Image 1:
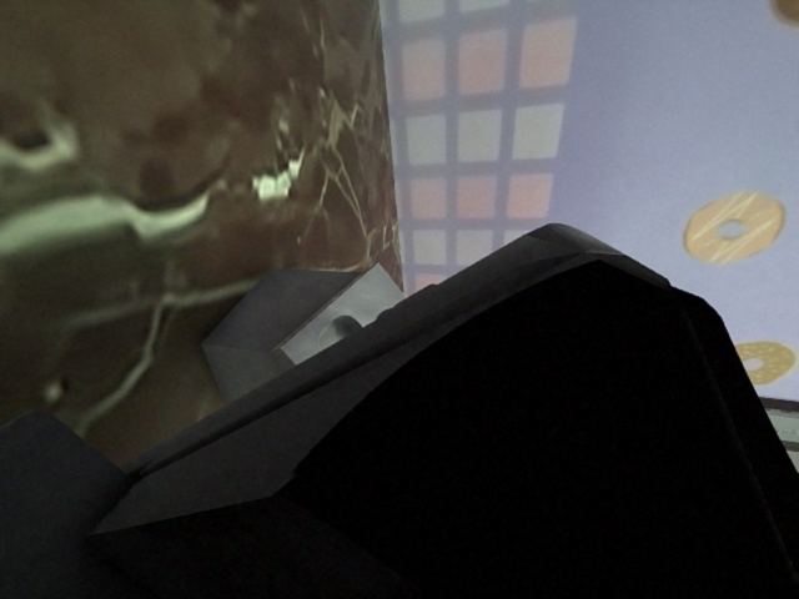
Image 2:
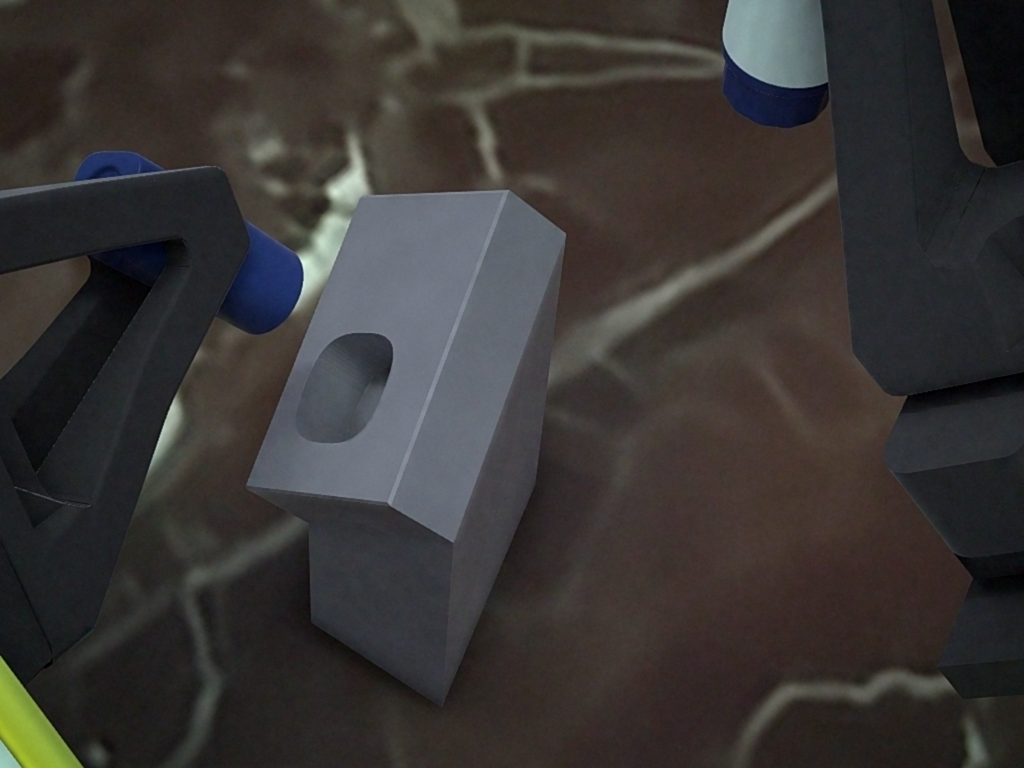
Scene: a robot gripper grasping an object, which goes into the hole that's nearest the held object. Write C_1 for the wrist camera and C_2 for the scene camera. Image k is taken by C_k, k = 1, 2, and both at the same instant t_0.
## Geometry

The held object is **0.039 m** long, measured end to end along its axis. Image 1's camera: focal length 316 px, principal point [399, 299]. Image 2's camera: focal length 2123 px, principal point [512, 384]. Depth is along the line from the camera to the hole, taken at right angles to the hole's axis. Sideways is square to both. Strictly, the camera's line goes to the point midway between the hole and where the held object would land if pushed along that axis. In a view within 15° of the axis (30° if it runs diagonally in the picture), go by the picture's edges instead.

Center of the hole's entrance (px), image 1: [345, 343]
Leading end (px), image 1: [392, 330]
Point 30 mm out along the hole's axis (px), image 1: [382, 331]
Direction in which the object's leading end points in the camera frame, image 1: [-0.55, 0.12, 0.83]
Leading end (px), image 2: [269, 291]
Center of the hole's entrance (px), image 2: [343, 387]
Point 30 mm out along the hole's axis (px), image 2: [221, 311]
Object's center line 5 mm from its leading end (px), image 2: [249, 280]
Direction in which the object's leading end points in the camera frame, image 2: [0.60, 0.34, 0.73]
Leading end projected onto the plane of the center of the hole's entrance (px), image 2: [369, 356]
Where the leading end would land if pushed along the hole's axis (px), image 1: [361, 340]
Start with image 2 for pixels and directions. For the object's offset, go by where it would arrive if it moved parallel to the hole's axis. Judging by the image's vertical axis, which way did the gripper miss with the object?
Up
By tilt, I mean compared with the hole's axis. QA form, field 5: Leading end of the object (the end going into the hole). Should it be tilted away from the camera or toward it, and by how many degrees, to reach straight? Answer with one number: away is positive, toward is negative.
-6°
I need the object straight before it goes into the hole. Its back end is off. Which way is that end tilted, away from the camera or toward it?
Toward the camera.
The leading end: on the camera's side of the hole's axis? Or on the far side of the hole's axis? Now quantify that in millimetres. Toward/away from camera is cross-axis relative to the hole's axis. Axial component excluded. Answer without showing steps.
Camera's side, 1.5 mm
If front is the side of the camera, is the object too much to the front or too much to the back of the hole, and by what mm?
Too much to the front, 1.5 mm.
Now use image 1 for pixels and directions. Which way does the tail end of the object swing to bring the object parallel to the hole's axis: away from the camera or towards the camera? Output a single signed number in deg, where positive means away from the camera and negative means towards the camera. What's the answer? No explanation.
2
